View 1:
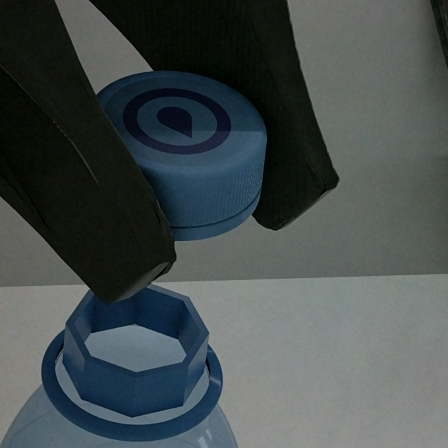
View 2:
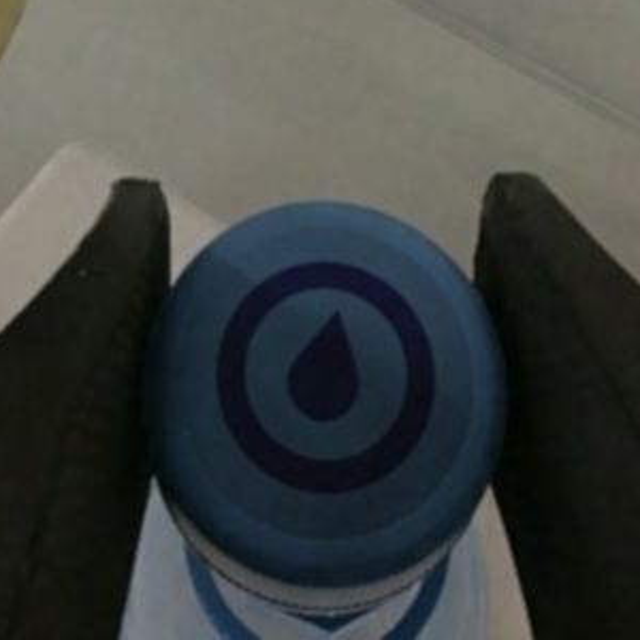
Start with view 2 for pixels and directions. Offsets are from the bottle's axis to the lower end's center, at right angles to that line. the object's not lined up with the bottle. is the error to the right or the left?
to the left

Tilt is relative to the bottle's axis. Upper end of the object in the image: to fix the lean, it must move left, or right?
right

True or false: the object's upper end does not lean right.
true

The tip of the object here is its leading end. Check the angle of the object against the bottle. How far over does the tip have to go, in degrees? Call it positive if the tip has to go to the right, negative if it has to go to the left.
-2°

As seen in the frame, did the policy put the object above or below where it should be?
Above
